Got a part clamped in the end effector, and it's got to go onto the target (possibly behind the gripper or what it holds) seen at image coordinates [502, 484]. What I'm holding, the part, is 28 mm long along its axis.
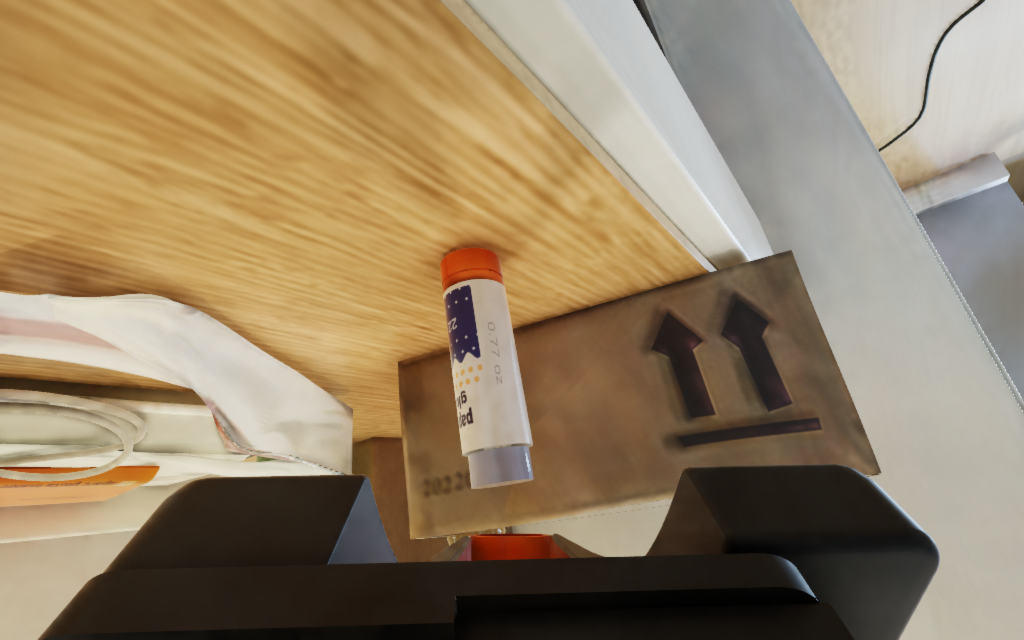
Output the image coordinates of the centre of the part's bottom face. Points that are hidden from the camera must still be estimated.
(510, 534)
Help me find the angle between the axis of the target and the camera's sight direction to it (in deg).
87°
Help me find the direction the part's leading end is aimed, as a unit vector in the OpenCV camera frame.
[0.00, -0.92, 0.38]
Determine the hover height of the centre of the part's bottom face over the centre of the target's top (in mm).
16.2 mm
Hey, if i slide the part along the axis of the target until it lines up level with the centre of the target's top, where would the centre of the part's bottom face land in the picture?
(503, 483)
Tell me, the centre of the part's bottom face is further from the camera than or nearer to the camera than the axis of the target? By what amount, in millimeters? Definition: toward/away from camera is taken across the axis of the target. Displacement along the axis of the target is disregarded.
Hard to tell from this view: probably between 11.0 mm nearer and 14.0 mm further. A closer look or another angle would help.
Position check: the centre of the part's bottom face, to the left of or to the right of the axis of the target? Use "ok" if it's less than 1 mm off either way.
ok
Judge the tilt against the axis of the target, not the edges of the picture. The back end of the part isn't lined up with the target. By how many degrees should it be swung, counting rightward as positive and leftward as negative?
+8°
